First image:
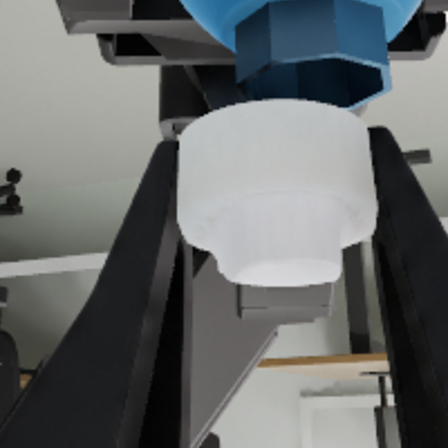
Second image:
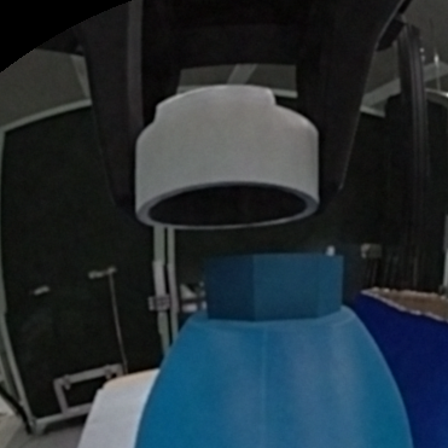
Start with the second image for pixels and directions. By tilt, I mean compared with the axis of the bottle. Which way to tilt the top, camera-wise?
Toward the camera.
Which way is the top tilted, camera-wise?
Away from the camera.
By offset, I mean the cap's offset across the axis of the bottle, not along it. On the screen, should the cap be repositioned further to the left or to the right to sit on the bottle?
It should be repositioned further to the right.
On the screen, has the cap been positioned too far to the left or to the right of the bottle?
It has been positioned too far to the left.
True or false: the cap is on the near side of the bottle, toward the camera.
True
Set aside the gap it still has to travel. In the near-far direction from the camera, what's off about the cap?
It's too near the camera.
